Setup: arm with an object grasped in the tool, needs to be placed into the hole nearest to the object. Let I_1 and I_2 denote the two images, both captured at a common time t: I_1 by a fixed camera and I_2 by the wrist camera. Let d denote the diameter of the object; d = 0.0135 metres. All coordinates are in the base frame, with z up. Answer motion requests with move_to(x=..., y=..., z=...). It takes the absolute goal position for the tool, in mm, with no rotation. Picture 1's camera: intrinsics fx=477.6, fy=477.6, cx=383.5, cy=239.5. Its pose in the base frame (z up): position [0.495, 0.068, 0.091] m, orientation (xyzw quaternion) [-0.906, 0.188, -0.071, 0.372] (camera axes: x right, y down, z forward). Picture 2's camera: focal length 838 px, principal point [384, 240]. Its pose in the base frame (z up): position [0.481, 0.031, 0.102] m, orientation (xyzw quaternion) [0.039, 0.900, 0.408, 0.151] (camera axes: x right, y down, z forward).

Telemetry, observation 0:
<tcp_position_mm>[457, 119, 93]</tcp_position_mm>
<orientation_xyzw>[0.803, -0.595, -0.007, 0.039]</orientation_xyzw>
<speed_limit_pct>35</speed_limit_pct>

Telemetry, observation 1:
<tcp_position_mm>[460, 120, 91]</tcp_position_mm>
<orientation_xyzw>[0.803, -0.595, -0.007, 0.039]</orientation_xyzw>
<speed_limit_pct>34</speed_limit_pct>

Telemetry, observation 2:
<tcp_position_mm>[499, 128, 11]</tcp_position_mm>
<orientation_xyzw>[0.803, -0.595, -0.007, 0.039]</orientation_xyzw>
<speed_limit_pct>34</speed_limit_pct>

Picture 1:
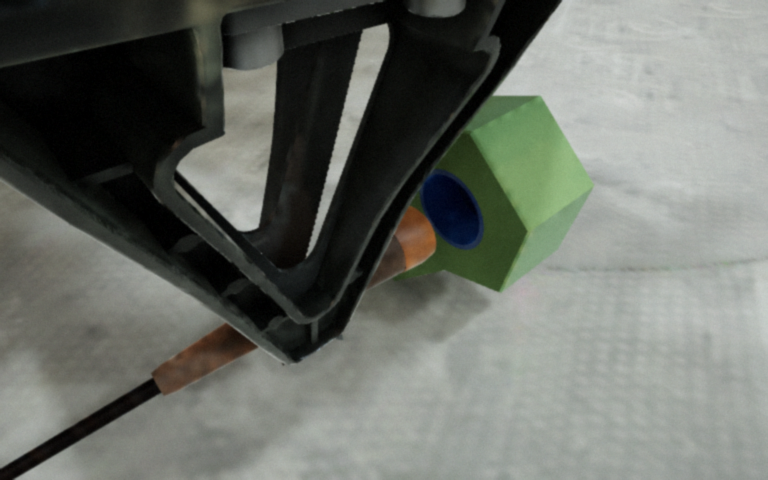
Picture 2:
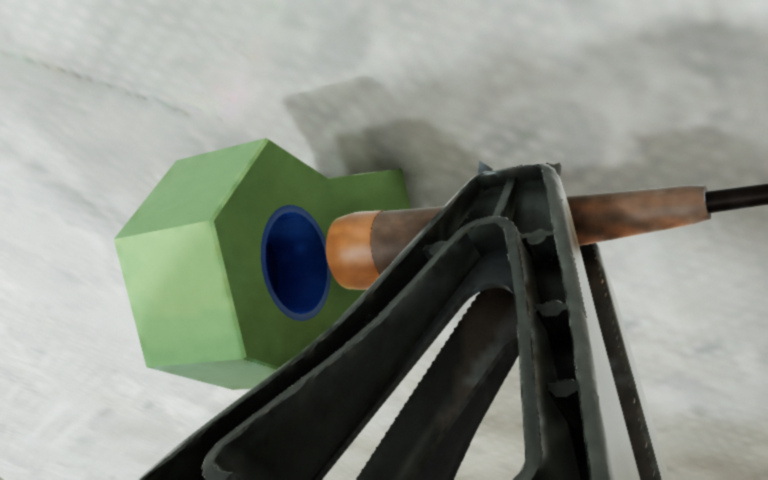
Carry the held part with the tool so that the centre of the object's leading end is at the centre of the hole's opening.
move_to(x=507, y=129, z=13)
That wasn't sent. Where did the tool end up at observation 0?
[457, 119, 93]
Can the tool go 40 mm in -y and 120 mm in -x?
move_to(x=379, y=88, z=11)
